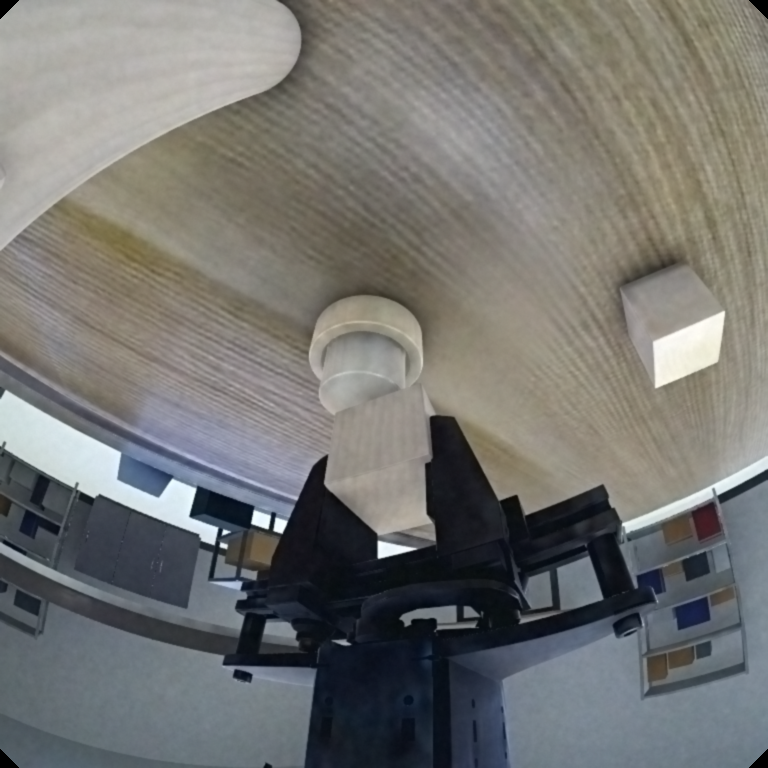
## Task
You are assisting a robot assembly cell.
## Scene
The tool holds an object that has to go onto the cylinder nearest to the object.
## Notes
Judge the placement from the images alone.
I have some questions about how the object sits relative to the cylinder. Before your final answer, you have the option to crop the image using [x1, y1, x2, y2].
[270, 290, 550, 570]
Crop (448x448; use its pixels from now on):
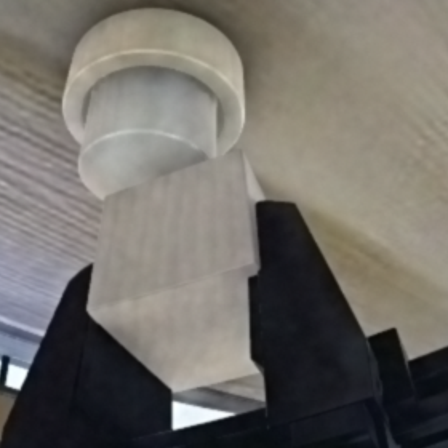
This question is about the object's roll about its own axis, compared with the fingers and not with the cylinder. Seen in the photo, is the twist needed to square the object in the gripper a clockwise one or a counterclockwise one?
It's a counterclockwise twist.
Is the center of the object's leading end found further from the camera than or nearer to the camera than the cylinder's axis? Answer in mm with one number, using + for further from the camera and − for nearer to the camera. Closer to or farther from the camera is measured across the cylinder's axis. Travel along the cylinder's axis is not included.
3.6
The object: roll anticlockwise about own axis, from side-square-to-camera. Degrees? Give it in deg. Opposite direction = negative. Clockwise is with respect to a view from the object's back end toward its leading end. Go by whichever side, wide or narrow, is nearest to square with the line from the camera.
22
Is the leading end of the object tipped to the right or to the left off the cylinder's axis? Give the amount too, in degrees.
Left, 1°
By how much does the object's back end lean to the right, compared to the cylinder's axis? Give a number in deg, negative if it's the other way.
1
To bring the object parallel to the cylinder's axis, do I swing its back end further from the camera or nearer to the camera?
Further
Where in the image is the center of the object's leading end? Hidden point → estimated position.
(200,223)
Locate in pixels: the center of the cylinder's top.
(146,176)
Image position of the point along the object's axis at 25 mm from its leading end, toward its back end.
(202,319)
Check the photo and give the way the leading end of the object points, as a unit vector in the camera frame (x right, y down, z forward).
[0.01, -0.58, 0.81]
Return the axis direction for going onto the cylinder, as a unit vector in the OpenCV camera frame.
[0.04, -0.78, 0.63]
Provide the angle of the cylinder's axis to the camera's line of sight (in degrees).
54°
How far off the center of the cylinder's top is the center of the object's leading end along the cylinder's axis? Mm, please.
8.5 mm
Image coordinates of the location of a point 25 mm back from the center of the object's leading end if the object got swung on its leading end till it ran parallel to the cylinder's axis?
(196,337)
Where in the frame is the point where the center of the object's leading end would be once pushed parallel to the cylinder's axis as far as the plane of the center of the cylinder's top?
(201,190)
